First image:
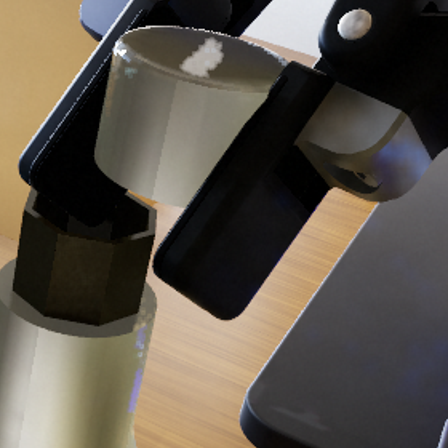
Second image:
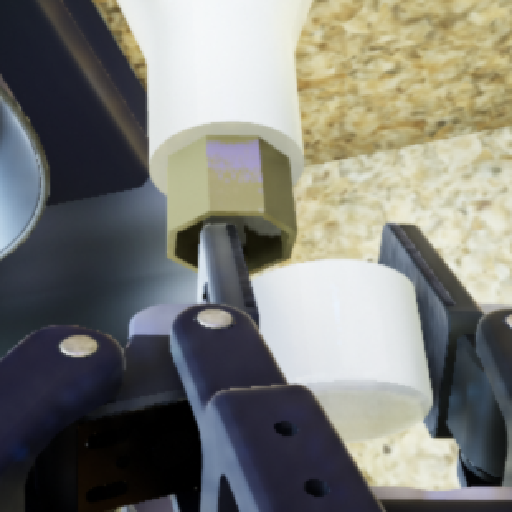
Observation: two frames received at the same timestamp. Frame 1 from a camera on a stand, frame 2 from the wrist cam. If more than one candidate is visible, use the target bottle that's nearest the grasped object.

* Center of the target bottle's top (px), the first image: (92, 209)
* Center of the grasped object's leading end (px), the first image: (185, 168)
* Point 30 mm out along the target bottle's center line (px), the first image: (121, 47)
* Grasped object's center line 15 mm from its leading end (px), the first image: (204, 83)
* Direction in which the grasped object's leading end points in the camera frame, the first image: [-0.18, 0.86, 0.48]
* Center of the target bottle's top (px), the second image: (231, 245)
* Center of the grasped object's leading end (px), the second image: (323, 302)
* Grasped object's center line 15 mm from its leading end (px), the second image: (334, 387)
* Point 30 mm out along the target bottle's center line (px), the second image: (240, 405)
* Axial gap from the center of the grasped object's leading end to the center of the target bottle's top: 0.014 m
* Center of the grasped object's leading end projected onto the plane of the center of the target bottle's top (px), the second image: (314, 232)
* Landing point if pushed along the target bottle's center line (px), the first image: (168, 241)
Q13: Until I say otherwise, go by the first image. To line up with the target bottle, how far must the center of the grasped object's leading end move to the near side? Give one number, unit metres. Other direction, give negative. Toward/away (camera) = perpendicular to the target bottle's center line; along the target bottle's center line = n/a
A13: -0.006
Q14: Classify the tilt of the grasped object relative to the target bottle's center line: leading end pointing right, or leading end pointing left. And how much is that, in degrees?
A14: 0 deg
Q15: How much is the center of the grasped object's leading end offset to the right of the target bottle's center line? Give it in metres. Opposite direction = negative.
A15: 0.014
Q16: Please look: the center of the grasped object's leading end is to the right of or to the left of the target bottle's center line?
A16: Right
